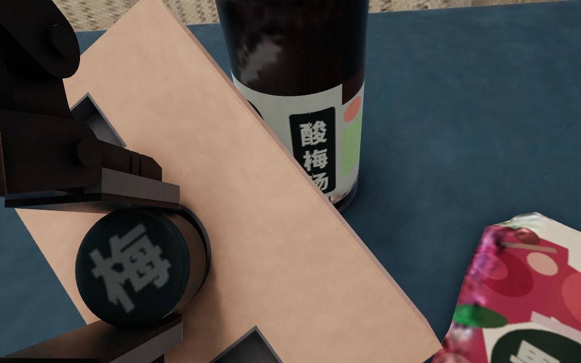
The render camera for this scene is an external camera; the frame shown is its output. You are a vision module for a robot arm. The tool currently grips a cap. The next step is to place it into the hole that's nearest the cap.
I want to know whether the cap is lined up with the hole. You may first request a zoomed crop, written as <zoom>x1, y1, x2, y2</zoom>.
<zoom>60, 140, 280, 360</zoom>
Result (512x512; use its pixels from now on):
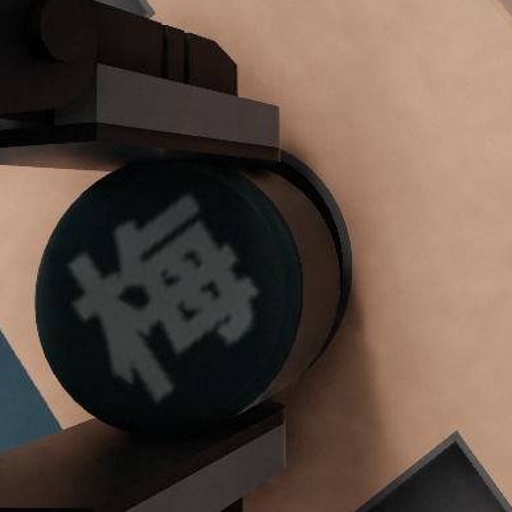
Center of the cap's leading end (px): (221, 283)
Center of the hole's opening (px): (231, 267)
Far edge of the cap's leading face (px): (106, 307)
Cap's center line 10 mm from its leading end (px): (183, 291)
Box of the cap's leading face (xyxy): [105, 161, 340, 408]
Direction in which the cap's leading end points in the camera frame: [0.08, 0.12, 0.99]
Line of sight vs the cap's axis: 24 degrees
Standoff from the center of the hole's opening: 5.4 mm
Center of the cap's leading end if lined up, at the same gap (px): (208, 271)
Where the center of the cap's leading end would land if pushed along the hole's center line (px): (243, 278)

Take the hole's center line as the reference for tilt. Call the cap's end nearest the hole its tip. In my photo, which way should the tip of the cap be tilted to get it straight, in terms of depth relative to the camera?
Toward the camera

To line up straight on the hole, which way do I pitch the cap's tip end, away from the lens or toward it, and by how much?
Toward the lens, 6°

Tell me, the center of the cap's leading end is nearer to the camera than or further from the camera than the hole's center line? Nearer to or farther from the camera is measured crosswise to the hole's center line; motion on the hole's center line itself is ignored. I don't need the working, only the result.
Nearer

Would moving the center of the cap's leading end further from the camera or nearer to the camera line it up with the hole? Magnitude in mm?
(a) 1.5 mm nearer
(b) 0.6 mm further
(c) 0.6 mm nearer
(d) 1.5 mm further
d

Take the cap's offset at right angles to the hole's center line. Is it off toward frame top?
No

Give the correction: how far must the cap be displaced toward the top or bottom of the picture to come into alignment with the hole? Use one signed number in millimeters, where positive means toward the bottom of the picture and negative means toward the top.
-1.7 mm
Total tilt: 6 degrees
